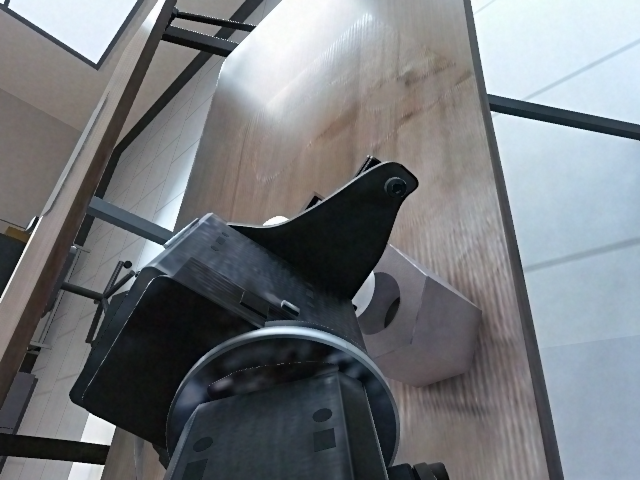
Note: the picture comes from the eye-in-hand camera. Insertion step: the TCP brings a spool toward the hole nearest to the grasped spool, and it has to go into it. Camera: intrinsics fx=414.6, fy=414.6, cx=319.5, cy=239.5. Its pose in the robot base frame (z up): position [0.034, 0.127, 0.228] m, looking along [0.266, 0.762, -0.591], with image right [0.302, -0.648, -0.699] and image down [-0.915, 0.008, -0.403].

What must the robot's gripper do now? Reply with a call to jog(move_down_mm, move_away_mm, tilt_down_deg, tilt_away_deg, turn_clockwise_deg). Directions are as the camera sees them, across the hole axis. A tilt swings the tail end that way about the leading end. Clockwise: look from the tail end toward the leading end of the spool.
jog(0.1, -2.3, -1, 0, 0)
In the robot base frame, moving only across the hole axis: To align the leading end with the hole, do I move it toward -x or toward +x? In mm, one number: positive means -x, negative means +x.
1
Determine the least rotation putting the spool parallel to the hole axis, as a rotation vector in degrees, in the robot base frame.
[1, 1, 0]
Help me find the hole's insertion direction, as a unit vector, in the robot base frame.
[0.00, 0.00, -1.00]
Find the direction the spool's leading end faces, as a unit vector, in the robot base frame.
[0.01, -0.01, -1.00]
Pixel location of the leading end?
(349, 290)
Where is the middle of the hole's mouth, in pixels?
(373, 302)
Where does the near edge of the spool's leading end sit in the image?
(370, 301)
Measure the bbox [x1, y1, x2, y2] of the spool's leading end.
[326, 260, 375, 322]
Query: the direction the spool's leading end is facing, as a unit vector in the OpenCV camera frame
[0.71, 0.39, 0.59]
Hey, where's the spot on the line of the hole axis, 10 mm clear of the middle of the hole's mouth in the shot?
(359, 295)
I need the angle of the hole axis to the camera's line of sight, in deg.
43
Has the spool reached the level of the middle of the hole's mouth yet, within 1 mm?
no
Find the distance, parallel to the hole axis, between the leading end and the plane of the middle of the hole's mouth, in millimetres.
15 mm
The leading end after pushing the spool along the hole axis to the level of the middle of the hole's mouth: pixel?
(370, 300)
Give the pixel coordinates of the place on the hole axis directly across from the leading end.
(352, 292)
